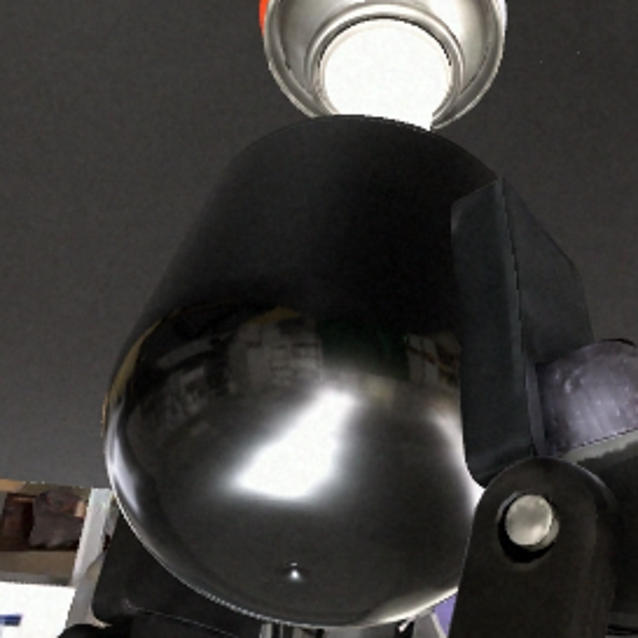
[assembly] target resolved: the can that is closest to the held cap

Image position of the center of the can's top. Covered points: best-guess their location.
(385, 124)

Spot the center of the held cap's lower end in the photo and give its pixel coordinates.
(367, 272)

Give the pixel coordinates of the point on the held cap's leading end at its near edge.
(372, 114)

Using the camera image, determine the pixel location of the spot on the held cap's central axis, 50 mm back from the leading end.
(298, 551)

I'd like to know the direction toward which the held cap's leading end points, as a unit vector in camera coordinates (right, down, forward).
[0.09, -0.64, 0.76]

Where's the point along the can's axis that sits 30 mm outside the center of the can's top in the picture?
(387, 244)

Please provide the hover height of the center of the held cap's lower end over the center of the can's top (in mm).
39.9 mm

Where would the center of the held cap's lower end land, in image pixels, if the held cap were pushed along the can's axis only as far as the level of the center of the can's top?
(368, 103)

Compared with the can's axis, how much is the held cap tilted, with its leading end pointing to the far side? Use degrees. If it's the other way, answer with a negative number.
15

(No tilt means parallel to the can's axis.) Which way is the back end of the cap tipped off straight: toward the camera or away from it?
The back end is tipped toward the camera.

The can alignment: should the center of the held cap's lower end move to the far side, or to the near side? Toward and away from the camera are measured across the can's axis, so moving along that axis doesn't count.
far side

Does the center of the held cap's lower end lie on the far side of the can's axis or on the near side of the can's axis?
near side

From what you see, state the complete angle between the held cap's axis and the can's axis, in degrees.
17°
